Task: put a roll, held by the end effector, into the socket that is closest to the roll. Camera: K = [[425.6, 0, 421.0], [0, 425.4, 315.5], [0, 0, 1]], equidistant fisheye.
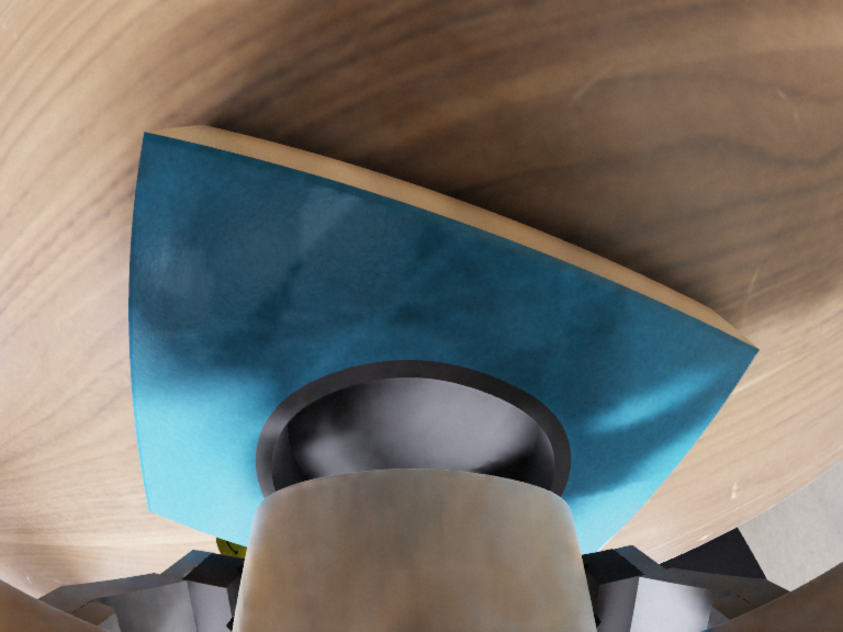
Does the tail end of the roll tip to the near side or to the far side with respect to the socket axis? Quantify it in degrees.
11 degrees to the far side
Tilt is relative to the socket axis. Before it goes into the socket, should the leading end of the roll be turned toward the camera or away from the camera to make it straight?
away
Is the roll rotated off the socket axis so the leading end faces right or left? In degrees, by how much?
1 degree left
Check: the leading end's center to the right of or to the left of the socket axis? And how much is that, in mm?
0.1 mm left
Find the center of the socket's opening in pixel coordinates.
(412, 493)
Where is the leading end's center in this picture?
(412, 547)
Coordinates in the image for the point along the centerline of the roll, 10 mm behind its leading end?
(413, 590)
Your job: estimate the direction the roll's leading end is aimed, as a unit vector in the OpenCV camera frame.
[-0.03, -0.61, 0.79]
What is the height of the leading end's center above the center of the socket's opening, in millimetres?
16.3
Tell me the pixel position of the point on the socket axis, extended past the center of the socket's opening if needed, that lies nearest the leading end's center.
(412, 549)
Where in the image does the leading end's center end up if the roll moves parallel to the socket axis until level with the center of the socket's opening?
(412, 490)
